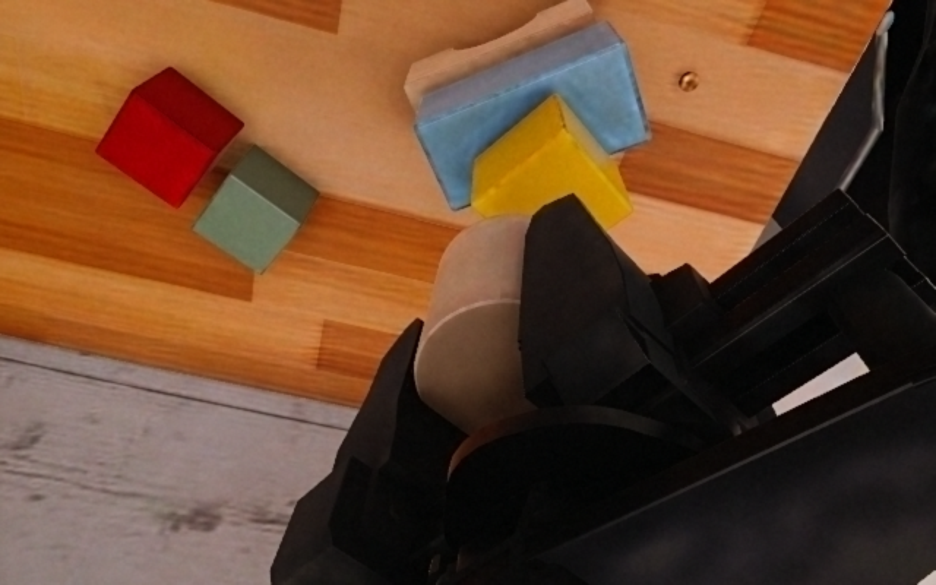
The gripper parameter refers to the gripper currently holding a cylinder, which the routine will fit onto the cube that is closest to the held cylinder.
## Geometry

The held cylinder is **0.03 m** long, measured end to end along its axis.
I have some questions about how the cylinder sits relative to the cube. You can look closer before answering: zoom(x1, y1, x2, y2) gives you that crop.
zoom(290, 0, 850, 560)
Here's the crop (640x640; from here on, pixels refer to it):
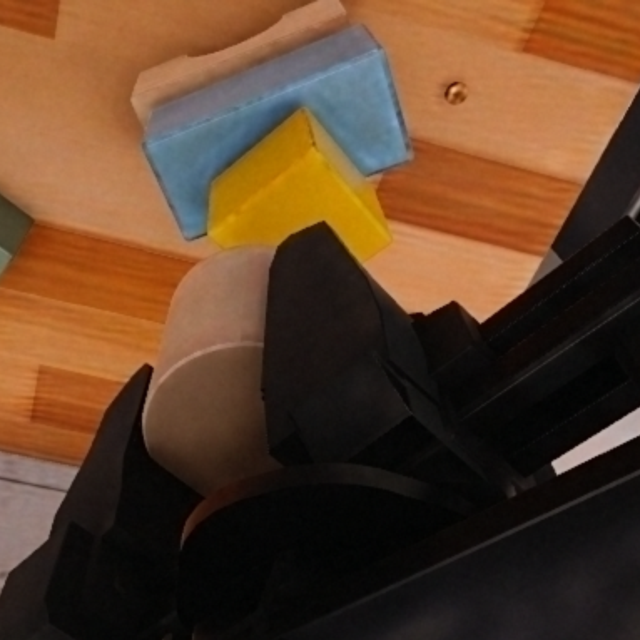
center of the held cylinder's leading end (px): [256, 321]
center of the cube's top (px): [300, 239]
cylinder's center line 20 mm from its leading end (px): [254, 390]
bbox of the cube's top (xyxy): [204, 146, 396, 319]
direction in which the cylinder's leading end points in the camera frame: [0.08, -0.52, 0.85]
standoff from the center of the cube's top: 40.3 mm
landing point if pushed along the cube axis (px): [251, 219]
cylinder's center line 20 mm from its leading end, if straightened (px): [259, 395]
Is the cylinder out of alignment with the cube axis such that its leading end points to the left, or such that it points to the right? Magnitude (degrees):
right, 2 degrees
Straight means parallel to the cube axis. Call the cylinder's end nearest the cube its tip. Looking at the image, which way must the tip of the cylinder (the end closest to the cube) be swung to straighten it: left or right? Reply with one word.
left
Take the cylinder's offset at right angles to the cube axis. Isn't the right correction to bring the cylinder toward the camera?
No
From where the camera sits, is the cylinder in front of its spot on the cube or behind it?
in front
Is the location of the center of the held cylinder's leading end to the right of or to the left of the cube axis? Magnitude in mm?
left, 9.8 mm
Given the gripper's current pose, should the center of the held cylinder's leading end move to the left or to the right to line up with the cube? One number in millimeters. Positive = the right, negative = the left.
9.8
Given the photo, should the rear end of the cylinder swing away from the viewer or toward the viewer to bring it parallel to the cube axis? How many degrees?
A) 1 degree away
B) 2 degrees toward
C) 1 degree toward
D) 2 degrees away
D
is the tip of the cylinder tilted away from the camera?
yes
